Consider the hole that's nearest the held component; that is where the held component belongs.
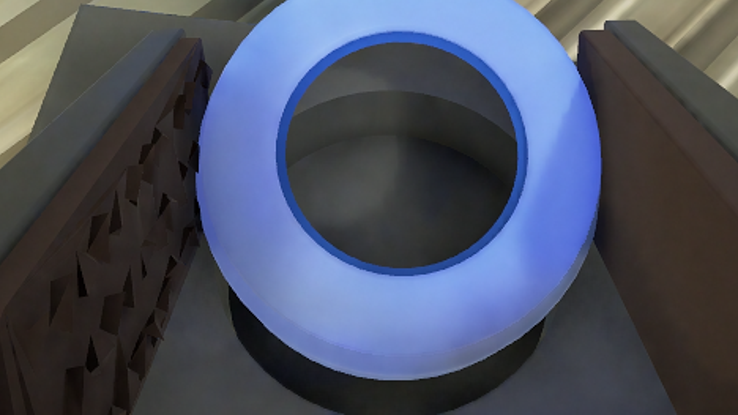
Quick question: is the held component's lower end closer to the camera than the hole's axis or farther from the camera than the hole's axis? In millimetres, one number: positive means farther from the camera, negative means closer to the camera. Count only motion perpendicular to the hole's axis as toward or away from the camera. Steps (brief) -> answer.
Leading end at (396, 190), hole at (390, 238)
Gap along the axis ≈ 8.8 mm
Pushed straight in, it lands at (394, 219)
Its miss has a component of 19.3 px farther from the camera
Scale that way ≈ 7.17 px/mm
Offset = 19.3 / 7.17 = 2.7 mm
Answer: +2.7

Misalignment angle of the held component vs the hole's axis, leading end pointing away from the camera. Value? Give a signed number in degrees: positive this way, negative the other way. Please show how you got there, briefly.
Leading end at (396, 190)
20 mm back along its center line: (401, 150)
If it were straight, that would be at (400, 103)
The difference has a component of 43.8 px closer to the camera
At about 8.68 px/mm, that's 43.8 / 8.68 = 5.0 mm
Its tail end leans asin(5.0 / 20) = 14° that way, so its leading end points farther from the camera
Answer: +14

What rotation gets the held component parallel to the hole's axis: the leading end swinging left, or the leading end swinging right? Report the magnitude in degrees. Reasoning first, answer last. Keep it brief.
Leading end at (396, 190)
20 mm back along its center line: (401, 150)
If it were straight, that would be at (400, 103)
The difference has a component of 2.9 px right
At about 10.03 px/mm, that's 2.9 / 10.03 = 0.3 mm
Its tail end leans asin(0.3 / 20) = 1° that way, so its leading end points left
Answer: 1° right

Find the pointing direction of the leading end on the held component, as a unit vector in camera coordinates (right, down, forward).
[-0.02, 0.26, 0.97]

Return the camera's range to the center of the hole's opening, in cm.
11.2 cm

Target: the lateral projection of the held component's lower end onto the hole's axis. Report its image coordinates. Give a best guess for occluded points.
(391, 210)
